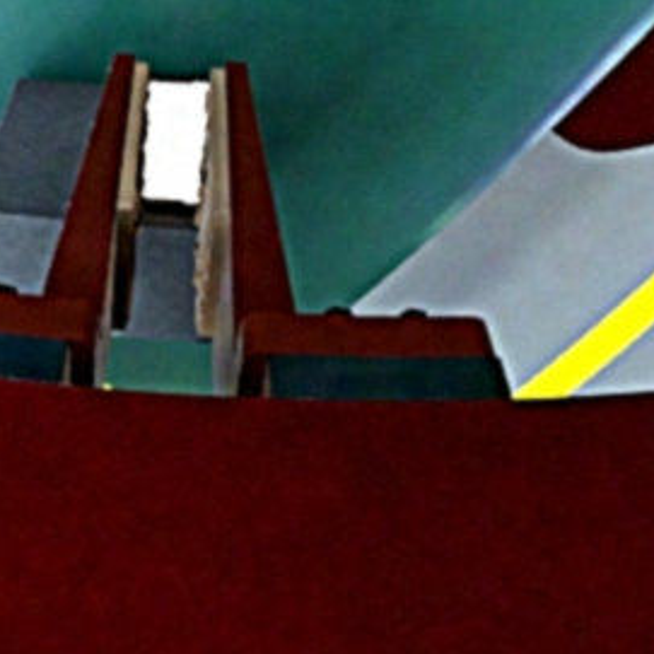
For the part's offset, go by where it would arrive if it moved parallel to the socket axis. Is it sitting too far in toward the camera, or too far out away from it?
Too far out away from it
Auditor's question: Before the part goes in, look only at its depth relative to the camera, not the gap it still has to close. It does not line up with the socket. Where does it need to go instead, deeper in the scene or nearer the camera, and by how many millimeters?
Nearer the camera, 2 mm
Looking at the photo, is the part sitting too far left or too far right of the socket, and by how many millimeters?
Too far left, 2 mm
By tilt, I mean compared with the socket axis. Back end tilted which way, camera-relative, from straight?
Toward the camera.
